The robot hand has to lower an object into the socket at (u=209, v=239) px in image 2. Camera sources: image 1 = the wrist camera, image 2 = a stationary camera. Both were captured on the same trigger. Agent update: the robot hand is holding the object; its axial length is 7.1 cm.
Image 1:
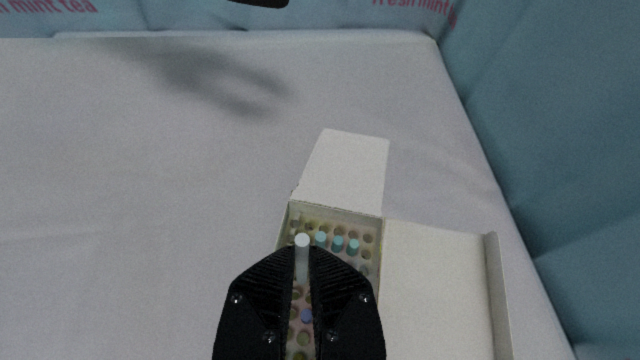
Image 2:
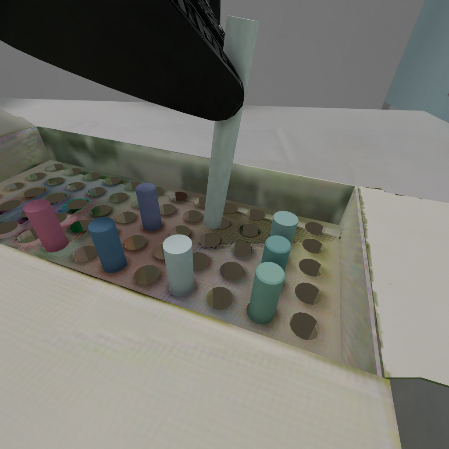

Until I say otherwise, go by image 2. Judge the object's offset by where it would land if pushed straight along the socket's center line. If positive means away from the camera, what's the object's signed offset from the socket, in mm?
+10 mm
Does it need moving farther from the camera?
No.
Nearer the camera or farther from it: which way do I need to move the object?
Nearer the camera.
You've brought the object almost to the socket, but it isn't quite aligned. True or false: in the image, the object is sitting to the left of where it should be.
False
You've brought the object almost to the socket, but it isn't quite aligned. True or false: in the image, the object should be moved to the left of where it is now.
True
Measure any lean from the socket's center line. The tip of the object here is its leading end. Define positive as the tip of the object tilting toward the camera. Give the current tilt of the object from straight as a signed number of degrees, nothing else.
-2
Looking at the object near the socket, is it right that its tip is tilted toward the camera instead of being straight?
No
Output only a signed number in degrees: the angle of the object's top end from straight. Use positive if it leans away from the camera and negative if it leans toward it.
-2
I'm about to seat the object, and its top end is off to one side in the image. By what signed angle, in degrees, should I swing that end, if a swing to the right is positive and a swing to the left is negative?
-6°
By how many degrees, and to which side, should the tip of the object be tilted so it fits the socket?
6° to the right
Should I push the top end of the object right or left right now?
Left
